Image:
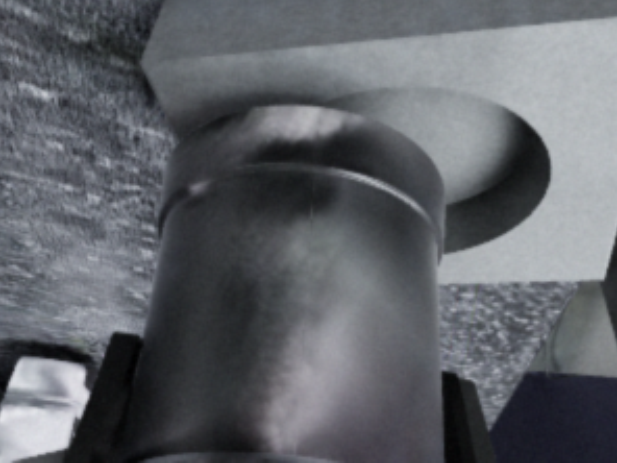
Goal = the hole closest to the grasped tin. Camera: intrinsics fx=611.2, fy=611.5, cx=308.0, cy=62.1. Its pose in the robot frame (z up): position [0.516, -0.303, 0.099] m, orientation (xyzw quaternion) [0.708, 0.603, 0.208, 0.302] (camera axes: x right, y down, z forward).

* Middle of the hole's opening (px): x=403, y=184
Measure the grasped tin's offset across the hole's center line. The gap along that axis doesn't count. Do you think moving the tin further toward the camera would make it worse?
Yes
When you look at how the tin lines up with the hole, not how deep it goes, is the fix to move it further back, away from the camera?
Yes
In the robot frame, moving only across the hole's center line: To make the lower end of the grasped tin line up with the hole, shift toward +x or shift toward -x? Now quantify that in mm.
8.5 mm +x
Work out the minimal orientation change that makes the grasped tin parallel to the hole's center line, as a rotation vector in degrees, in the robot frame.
[0, 0, 0]
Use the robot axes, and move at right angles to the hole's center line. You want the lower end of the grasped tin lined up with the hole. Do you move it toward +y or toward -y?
+y
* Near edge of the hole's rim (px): x=414, y=84
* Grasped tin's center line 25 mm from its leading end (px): x=295, y=284
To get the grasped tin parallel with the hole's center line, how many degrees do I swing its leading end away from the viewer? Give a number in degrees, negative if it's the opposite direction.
0
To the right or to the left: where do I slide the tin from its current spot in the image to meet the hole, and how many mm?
To the right, 27.6 mm
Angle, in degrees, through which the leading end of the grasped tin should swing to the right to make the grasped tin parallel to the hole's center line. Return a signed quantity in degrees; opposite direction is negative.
0
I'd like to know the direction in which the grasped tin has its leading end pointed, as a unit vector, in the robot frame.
[0.00, 0.00, -1.00]
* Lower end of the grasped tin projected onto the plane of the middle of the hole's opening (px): x=305, y=171
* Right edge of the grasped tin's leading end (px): x=444, y=202
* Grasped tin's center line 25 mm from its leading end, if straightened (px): x=295, y=284
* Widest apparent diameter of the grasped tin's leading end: 281 px
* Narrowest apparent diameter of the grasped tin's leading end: 164 px
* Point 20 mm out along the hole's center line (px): x=407, y=248
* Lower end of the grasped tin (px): x=303, y=197
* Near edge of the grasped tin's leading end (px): x=295, y=101
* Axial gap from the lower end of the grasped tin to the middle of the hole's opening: 8.7 mm
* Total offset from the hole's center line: 28.0 mm
